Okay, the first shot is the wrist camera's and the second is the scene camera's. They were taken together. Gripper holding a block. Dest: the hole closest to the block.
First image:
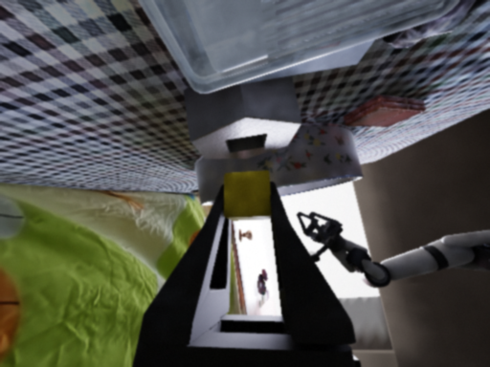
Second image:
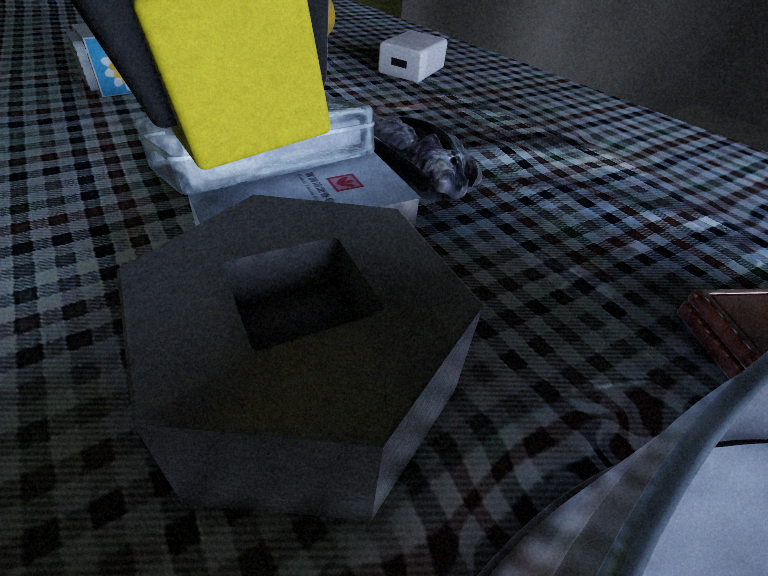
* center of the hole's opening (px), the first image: [246, 144]
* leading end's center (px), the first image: [248, 177]
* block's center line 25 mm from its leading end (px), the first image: [249, 215]
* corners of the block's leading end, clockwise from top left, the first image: [223, 172], [269, 169], [268, 182], [231, 184]
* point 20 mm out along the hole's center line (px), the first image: [250, 168]
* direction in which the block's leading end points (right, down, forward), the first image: [-0.03, -0.96, 0.27]
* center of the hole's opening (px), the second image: [300, 285]
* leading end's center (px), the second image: [250, 135]
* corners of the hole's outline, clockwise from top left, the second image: [221, 262], [336, 236], [386, 310], [253, 352]
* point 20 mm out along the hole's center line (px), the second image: [295, 215]
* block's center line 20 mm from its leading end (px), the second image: [218, 28]
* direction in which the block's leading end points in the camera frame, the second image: [0.10, 0.77, 0.63]
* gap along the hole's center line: 29.6 mm
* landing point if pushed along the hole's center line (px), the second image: [265, 244]
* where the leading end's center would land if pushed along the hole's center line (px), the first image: [241, 135]
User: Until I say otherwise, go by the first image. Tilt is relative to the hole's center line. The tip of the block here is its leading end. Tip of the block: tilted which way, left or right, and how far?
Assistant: 7.0° to the right
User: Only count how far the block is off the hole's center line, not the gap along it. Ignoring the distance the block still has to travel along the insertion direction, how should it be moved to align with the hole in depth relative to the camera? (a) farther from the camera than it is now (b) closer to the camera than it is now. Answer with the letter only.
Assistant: a
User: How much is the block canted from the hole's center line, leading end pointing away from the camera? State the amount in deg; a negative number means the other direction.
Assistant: 8.7
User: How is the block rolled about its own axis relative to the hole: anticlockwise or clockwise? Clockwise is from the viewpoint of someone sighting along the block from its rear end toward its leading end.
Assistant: anticlockwise
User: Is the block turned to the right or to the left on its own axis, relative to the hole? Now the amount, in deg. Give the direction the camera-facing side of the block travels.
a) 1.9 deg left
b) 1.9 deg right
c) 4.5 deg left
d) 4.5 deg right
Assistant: c
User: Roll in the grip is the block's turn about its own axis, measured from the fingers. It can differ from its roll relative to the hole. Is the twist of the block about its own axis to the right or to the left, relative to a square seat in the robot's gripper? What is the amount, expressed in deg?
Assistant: right, 0.1 deg
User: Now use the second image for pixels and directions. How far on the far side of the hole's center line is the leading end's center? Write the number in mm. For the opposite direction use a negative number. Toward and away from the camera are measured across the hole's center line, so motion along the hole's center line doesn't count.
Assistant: 17.0
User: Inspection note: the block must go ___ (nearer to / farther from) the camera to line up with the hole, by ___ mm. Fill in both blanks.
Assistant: Nearer to, 17.0 mm
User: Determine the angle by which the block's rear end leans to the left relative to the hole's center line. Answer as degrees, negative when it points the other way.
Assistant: 9.1
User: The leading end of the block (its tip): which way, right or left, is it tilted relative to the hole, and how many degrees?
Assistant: Right, 9.1°
